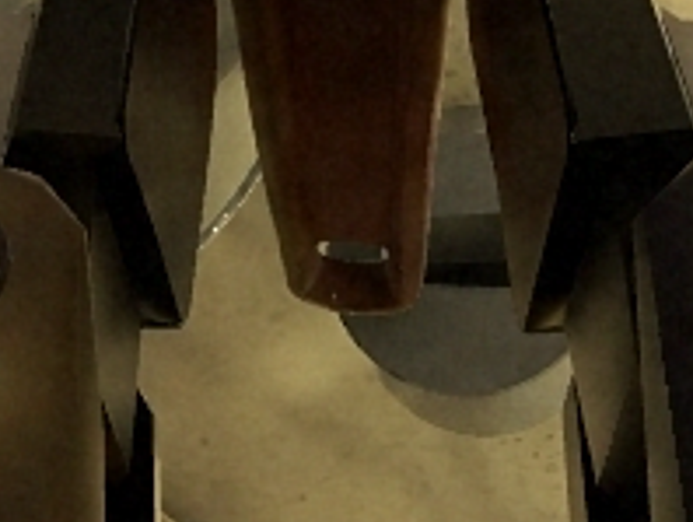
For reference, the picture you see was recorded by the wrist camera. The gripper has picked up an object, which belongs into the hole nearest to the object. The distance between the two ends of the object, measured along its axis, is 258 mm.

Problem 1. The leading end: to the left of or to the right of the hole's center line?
left
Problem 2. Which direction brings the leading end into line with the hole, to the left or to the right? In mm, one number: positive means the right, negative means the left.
+18
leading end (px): [354, 294]
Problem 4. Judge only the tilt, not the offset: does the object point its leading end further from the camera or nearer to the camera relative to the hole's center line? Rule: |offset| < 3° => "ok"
further
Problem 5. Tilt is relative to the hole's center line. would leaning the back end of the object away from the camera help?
yes
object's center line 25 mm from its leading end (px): [352, 233]
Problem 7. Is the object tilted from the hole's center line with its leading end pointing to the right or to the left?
left
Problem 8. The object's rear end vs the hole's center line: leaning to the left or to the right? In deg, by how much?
10° right
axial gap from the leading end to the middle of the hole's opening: 14 mm
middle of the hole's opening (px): [458, 251]
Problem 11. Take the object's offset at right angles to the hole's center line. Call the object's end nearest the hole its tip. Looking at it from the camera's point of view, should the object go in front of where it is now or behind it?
behind
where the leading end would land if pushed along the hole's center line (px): [371, 322]
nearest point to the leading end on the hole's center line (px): [448, 219]
